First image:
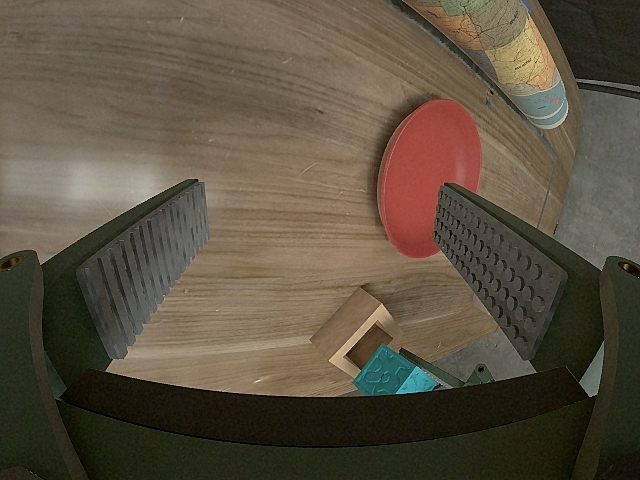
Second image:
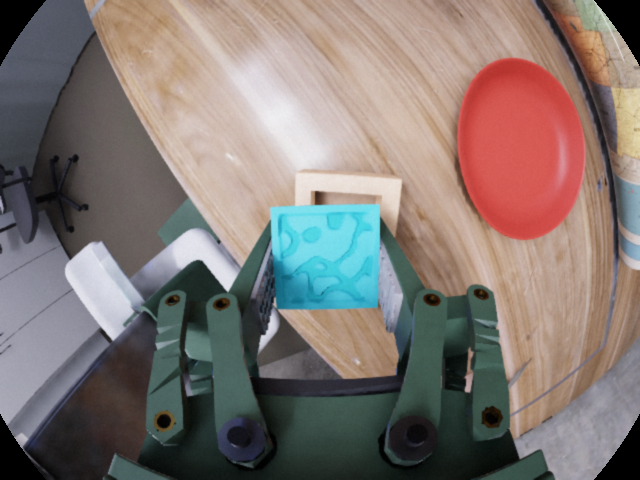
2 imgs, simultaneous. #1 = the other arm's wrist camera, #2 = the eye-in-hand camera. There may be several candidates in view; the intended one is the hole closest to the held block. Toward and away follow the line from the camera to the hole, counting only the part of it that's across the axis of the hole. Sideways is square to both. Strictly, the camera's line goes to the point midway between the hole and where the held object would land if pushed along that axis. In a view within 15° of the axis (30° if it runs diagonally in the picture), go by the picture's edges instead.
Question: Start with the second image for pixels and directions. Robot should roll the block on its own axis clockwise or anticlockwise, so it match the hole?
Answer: clockwise
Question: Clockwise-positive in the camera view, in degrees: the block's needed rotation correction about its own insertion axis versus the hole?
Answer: 4.3°
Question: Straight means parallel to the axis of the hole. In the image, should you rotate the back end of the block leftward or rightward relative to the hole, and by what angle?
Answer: Leftward, 2.9°
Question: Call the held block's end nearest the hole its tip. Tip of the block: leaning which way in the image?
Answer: Left
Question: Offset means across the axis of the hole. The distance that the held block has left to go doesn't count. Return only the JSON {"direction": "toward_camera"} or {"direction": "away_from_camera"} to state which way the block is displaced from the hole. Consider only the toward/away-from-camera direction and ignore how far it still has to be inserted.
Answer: {"direction": "away_from_camera"}
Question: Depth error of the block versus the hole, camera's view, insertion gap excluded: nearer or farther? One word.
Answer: farther
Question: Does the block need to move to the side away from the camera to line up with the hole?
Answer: No
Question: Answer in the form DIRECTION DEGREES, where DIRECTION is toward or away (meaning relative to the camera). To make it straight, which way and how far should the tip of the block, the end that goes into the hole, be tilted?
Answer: toward 12.1
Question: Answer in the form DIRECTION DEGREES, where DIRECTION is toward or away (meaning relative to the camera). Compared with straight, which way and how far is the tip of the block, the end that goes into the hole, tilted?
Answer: away 12.1
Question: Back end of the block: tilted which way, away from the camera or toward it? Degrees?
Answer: Toward the camera, 12.1°
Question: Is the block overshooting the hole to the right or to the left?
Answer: left
